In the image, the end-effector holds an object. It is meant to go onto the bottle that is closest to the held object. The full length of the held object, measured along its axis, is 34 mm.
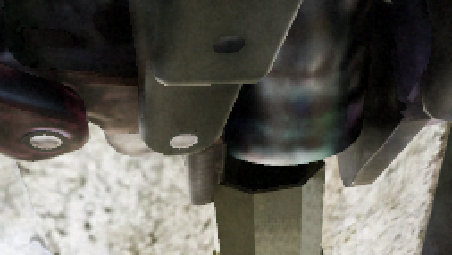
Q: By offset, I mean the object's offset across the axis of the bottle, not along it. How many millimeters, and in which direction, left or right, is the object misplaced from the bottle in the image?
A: 4 mm, right
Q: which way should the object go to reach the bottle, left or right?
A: left
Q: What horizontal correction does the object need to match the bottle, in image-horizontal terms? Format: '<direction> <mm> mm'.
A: left 4 mm
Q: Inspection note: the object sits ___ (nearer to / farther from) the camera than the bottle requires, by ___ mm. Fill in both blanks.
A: Farther from, 2 mm
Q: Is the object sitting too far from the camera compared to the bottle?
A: Yes
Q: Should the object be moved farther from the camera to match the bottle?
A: No
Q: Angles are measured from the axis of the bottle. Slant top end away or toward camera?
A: away
